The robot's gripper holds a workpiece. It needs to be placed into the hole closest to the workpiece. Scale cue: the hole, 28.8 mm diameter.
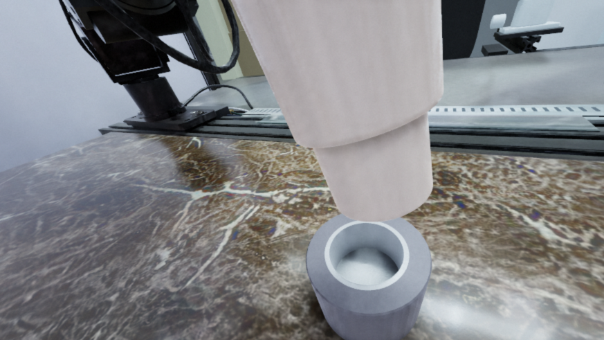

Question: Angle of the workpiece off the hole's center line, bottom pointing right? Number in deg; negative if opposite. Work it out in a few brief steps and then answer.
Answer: Bottom at (381, 192)
30 mm back along its center line: (350, 66)
If it were straight, that would be at (383, 59)
The difference has a component of 33.7 px left
At about 5.5 px/mm, that's 33.7 / 5.5 = 6.1 mm
Its rear end leans asin(6.1 / 30) = 12° that way, so its bottom points right
=> +12
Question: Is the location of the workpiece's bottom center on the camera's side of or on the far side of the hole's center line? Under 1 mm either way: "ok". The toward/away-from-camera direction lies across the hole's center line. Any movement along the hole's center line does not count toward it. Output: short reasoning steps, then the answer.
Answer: Bottom at (381, 192), hole at (365, 249)
Gap along the axis ≈ 32.5 mm
Pushed straight in, it lands at (380, 261)
Its miss has a component of 11.5 px towards the camera
Scale that way ≈ 2.23 px/mm
Offset = 11.5 / 2.23 = 5.2 mm
=> camera's side
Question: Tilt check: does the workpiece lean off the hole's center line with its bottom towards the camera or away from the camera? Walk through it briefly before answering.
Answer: If it were straight, the workpiece would be seen about 52° from end-on
It's seen about 57° from end-on
Its rear end leans 57 - 52 = 5° away from the camera, so its bottom points towards the camera
=> towards
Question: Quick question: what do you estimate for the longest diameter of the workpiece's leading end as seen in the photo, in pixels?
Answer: 98 px
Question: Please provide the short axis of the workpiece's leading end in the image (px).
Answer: 53 px
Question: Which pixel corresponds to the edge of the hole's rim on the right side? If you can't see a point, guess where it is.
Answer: (403, 250)
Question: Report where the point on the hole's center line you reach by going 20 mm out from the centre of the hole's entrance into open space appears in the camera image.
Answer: (363, 213)
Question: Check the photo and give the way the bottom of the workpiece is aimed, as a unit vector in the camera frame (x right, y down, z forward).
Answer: [0.32, 0.80, 0.51]
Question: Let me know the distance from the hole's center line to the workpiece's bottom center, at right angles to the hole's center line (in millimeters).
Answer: 7.5 mm
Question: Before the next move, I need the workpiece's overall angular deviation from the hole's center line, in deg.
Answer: 13 degrees
